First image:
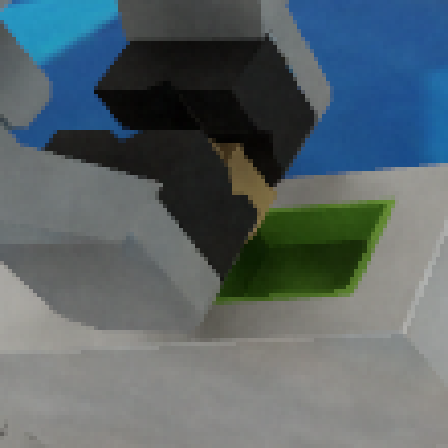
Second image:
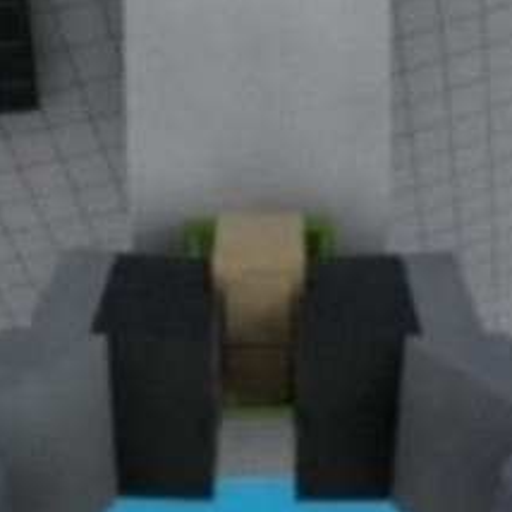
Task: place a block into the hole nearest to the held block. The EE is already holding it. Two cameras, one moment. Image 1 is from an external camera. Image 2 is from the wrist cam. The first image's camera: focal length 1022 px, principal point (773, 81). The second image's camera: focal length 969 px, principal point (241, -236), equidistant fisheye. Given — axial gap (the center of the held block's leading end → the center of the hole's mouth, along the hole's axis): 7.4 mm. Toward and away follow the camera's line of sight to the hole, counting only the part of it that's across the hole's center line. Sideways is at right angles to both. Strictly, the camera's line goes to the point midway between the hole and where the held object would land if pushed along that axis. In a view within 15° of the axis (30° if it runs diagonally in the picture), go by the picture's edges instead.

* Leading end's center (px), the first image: (207, 217)
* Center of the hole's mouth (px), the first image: (291, 250)
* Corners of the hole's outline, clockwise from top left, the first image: (243, 215), (386, 203), (345, 290), (192, 300)
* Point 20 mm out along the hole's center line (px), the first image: (201, 144)
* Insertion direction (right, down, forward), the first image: [0.21, 0.73, 0.65]
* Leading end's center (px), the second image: (259, 285)
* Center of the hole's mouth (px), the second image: (259, 323)
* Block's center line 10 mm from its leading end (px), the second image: (257, 337)
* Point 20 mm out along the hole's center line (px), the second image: (258, 417)
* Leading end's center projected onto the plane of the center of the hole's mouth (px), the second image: (259, 258)
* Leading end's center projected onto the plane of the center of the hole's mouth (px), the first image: (240, 253)
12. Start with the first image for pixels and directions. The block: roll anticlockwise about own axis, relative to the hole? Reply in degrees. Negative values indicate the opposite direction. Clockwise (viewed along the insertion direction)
-1.0
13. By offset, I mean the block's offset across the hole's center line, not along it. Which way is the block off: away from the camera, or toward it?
away
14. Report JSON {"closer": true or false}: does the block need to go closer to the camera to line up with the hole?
{"closer": true}
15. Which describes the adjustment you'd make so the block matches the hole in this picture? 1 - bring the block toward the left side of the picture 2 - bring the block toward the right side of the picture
2
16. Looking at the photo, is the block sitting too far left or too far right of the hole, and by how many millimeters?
Too far left, 5 mm
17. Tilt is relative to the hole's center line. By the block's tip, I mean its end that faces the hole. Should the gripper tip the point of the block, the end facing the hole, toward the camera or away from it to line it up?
Toward the camera
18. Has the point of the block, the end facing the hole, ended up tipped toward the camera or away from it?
Away from it
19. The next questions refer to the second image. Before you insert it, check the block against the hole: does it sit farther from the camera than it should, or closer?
Closer
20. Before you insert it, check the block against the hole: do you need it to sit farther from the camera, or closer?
Farther
